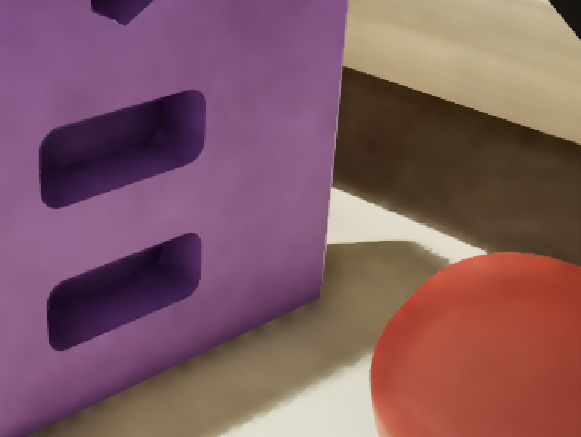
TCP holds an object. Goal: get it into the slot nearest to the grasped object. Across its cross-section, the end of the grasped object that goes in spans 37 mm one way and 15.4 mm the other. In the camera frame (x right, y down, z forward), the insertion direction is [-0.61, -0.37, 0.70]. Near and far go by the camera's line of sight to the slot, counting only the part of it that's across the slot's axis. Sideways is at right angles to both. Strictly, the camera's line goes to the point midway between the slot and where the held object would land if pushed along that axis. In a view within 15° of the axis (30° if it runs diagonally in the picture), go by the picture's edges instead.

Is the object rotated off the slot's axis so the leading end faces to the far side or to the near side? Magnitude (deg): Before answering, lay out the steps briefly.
Leading end at [406, 323]
20 mm back along its center line: [531, 395]
If it were straight, that would be at [522, 397]
The difference has a component of 7.3 px to the far side
At about 3.16 px/mm, that's 7.3 / 3.16 = 2.3 mm
Its tail end leans asin(2.3 / 20) = 7° that way, so its leading end points to the near side
Answer: 7° to the near side
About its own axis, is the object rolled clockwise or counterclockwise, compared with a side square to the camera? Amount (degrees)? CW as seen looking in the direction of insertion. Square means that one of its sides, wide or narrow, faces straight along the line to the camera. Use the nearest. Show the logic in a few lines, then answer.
Across its leading end, its midline runs from [364, 368] to [445, 279]
Square to the camera, that would run from [372, 381] to [439, 265]
So it's rolled about 29° clockwise
Answer: 29° clockwise
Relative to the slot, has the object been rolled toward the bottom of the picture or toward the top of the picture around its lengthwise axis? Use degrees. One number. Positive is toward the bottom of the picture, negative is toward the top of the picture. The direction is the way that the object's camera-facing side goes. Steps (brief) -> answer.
Across its leading end, its midline runs from [364, 368] to [445, 279]
Matched to the slot, that would run from [365, 351] to [443, 296]
So it's rolled about 21° toward the bottom of the picture
Answer: +21
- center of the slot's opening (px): [126, 147]
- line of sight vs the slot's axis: 43°
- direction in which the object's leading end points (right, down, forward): [-0.69, -0.38, 0.61]
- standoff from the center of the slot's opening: 69.5 mm
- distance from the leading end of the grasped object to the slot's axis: 0.4 mm
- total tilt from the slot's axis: 7°
